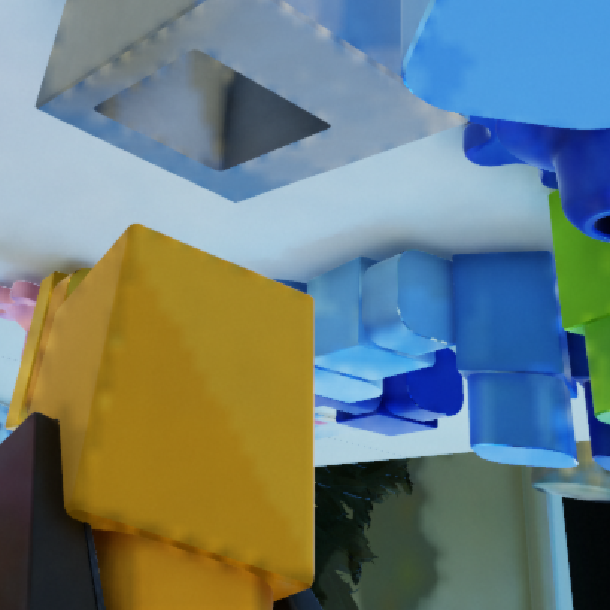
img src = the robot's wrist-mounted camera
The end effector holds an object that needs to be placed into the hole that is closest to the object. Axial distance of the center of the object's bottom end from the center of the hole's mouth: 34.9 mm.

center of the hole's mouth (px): (209, 117)
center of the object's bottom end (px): (179, 305)
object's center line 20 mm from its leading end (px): (160, 434)
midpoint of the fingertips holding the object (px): (128, 489)
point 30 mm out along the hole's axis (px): (184, 278)
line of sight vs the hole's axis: 61°
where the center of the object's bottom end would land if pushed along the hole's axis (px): (208, 112)
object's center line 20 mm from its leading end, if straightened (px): (157, 445)
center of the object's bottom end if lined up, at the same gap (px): (179, 308)

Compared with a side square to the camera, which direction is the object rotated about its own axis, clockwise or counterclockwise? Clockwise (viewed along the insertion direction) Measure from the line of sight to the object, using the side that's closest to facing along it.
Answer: clockwise

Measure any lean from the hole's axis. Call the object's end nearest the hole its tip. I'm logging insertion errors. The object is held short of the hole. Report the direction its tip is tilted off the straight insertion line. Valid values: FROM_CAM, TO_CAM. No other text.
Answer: FROM_CAM

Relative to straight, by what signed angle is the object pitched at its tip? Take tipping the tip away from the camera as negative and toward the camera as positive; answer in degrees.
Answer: -15°

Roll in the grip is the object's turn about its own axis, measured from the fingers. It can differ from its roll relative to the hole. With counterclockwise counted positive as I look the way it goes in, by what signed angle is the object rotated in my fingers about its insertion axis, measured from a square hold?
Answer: 10°

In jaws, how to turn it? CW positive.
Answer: +10°

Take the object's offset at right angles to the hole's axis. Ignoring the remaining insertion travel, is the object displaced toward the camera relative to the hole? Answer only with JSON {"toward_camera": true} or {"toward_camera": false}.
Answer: {"toward_camera": true}

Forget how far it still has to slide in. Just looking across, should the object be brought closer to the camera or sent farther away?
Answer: farther away

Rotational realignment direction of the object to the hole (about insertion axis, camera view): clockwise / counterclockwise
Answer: clockwise

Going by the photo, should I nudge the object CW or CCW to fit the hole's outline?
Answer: Nudge it 12° CW.
